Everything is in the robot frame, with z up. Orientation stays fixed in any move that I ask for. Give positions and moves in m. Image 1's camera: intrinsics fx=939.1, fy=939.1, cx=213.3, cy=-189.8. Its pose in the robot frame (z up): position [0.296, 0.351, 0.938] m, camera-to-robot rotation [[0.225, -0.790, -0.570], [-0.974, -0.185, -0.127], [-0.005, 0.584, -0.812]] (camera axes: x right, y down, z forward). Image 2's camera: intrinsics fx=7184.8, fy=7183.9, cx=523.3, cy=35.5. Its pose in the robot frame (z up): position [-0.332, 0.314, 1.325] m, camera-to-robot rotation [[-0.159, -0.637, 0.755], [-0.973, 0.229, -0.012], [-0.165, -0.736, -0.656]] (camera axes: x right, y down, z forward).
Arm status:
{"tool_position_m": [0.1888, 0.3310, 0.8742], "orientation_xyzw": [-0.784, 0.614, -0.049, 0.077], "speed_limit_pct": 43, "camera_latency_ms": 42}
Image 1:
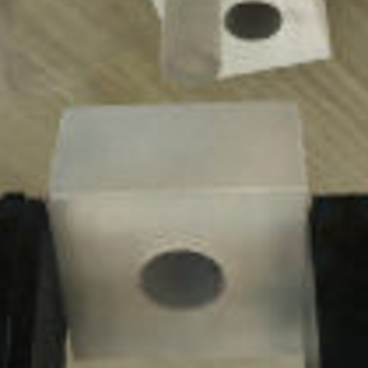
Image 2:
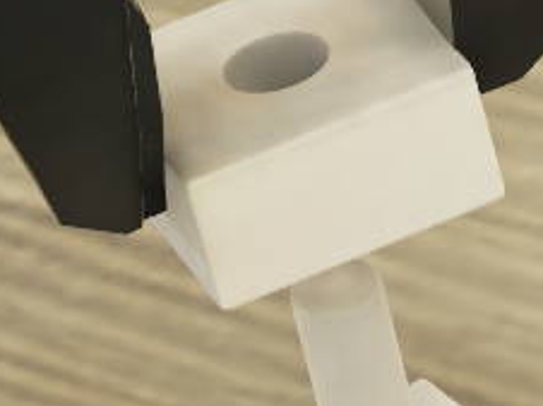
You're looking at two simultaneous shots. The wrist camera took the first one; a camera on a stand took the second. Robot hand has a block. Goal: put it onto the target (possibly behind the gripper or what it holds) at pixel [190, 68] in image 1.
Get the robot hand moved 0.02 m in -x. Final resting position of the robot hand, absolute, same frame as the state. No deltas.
[0.1688, 0.3310, 0.8742]
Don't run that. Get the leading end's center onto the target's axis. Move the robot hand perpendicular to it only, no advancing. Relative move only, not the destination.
[0.0039, 0.0005, 0.0000]
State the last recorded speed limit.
43%
